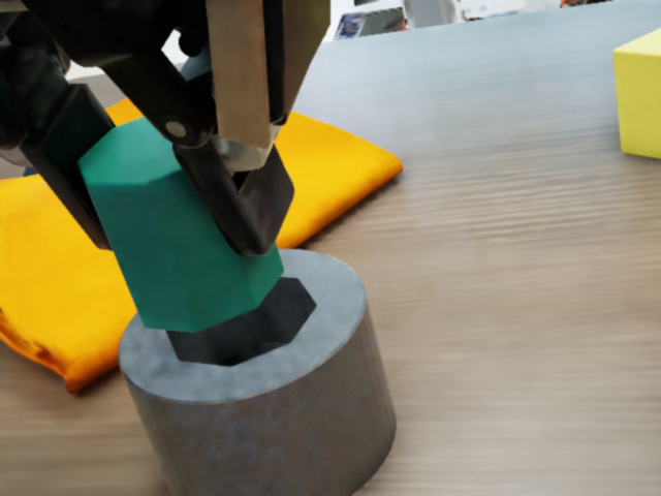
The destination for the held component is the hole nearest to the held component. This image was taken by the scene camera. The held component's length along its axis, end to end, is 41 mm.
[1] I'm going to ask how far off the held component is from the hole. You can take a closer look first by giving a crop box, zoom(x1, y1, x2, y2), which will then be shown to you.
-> zoom(40, 90, 420, 470)
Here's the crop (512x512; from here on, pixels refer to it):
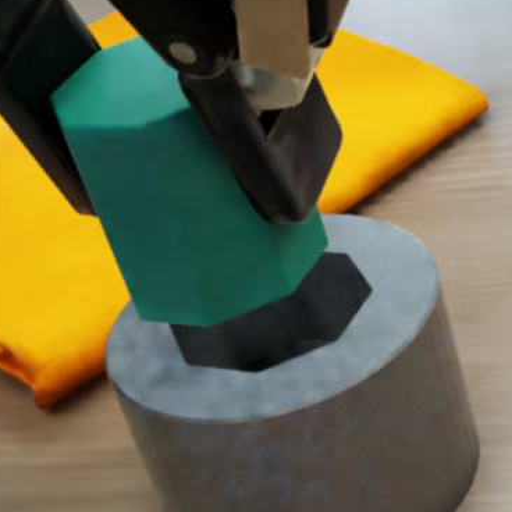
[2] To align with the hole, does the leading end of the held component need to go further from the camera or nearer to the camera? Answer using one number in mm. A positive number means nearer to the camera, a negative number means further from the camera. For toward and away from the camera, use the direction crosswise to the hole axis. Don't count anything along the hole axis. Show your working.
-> Leading end at [226, 263], hole at [269, 307]
Gap along the axis ≈ 13.7 mm
Pushed straight in, it lands at [246, 323]
Its miss has a component of 7.8 px nearer to the camera
Scale that way ≈ 2.85 px/mm
Offset = 7.8 / 2.85 = 2.7 mm
Answer: -2.7
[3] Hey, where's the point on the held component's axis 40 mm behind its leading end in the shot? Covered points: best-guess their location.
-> [157, 73]
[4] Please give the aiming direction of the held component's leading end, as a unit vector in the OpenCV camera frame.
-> [0.23, 0.82, 0.52]
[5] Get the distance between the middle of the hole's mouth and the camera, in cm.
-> 27.5 cm
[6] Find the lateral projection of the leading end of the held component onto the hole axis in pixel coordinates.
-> [250, 248]
